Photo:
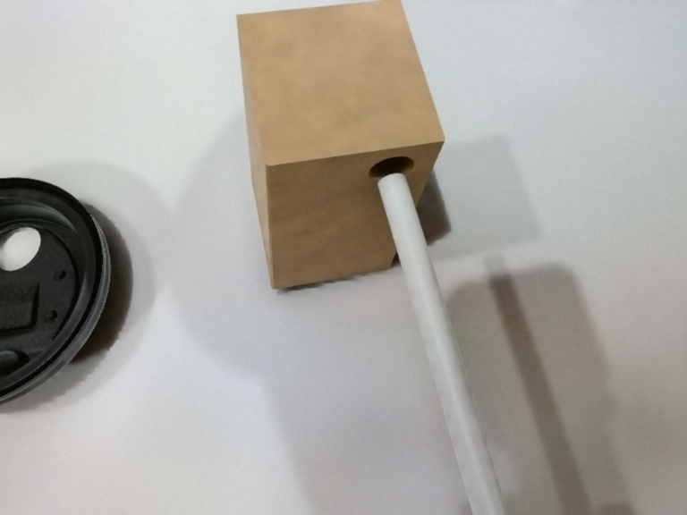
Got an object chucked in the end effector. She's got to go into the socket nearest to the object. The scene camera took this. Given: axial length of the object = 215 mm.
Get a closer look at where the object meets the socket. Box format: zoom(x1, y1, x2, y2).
zoom(300, 130, 450, 280)
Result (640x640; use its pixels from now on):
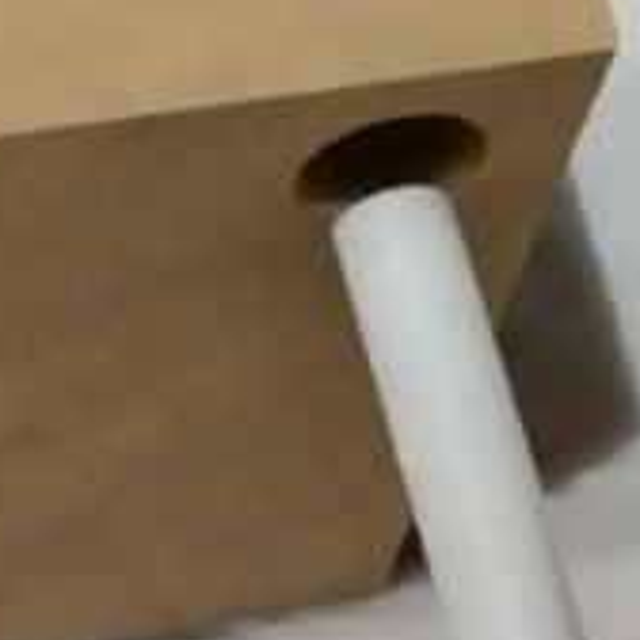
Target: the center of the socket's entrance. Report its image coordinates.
[391, 167]
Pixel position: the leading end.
[391, 217]
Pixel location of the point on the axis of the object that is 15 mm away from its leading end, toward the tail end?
[453, 433]
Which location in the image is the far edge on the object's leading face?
[398, 242]
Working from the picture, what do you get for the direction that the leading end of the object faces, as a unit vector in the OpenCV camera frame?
[-0.22, -0.91, 0.34]
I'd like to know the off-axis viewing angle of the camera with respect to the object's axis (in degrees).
64
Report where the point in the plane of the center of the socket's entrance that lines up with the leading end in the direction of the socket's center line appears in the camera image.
[384, 192]
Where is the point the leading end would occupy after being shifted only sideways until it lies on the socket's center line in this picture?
[398, 192]
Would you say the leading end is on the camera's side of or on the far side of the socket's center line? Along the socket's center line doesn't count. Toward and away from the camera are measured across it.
far side
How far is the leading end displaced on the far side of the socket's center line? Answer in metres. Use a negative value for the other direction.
0.003
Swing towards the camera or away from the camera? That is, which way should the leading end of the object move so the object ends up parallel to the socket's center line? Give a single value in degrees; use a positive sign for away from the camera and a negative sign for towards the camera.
1
